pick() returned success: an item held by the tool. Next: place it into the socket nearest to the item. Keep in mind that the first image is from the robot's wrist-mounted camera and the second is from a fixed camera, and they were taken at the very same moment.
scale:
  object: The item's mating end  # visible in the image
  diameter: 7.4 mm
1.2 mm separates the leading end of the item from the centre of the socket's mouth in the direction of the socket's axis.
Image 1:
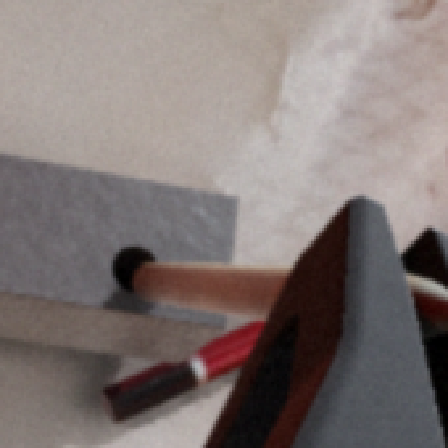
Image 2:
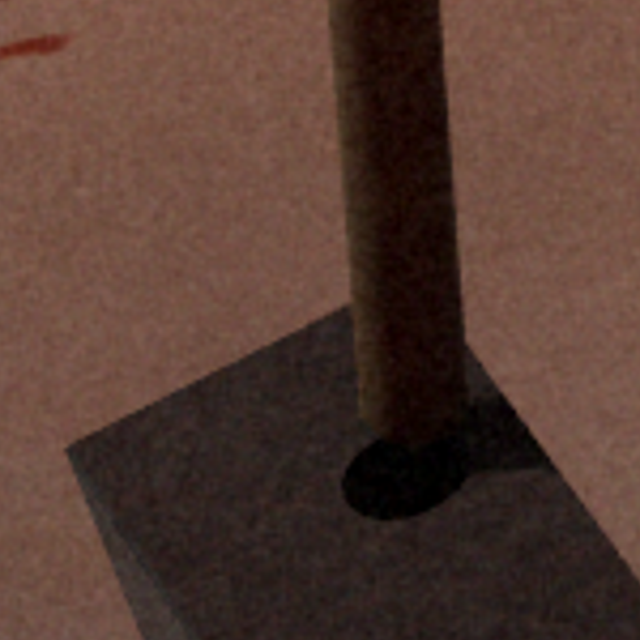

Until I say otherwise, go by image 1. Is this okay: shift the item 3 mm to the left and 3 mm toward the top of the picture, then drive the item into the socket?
Not yet. Swing the item's rear end 14° toward the top of the picture, pivoting on its leading end. Then make that move, and slide it straight in.
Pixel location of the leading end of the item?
[149, 281]
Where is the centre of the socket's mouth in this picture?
[135, 269]
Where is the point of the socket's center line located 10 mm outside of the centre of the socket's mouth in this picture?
[146, 255]
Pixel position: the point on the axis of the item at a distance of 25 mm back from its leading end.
[181, 284]
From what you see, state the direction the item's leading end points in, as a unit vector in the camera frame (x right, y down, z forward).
[-0.26, 0.08, 0.96]
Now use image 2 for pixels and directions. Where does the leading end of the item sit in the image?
[416, 421]
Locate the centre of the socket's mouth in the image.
[406, 473]
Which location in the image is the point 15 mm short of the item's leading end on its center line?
[401, 232]
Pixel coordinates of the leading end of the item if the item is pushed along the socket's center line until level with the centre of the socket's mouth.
[421, 434]
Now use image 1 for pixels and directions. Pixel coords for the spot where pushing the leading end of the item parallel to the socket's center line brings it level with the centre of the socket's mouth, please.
[148, 283]
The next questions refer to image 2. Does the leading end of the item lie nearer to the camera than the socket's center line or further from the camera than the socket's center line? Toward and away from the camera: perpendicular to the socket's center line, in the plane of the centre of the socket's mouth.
Further
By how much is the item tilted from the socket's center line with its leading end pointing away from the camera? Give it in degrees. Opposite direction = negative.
-5
